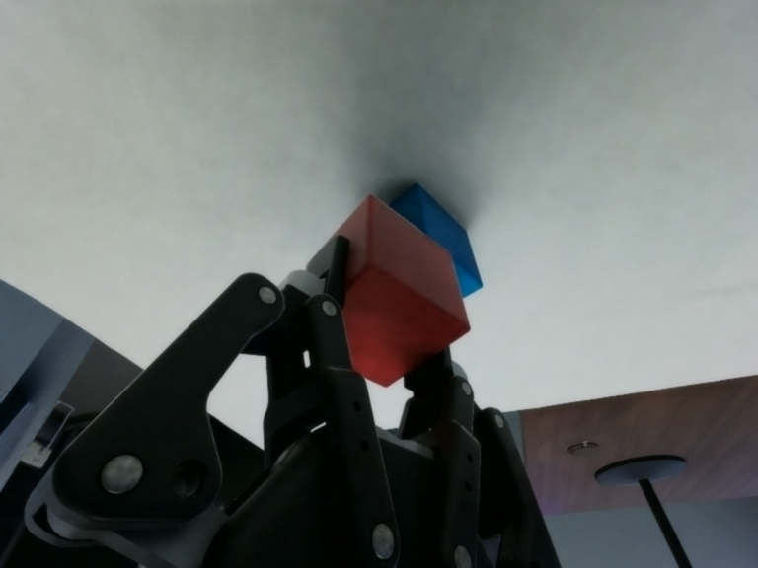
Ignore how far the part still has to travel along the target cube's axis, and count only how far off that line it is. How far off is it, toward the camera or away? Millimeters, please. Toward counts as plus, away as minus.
+27.1 mm
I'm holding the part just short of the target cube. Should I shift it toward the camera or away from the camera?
I should shift it away from the camera.
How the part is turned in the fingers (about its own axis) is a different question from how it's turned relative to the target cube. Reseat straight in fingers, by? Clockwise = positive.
+2.3°
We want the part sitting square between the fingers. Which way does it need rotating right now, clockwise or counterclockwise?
It needs rotating clockwise, by 2.3°.
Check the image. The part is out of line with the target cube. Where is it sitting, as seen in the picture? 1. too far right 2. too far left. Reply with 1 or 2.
2
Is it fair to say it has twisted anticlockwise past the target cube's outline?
Yes
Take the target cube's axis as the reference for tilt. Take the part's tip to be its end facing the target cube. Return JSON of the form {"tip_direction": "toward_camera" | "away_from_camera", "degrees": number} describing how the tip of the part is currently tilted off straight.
{"tip_direction": "away_from_camera", "degrees": 4.6}
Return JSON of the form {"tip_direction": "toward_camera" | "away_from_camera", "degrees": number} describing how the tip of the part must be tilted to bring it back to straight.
{"tip_direction": "toward_camera", "degrees": 4.6}
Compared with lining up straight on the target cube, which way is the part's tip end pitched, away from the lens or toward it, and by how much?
Away from the lens, 4.6°
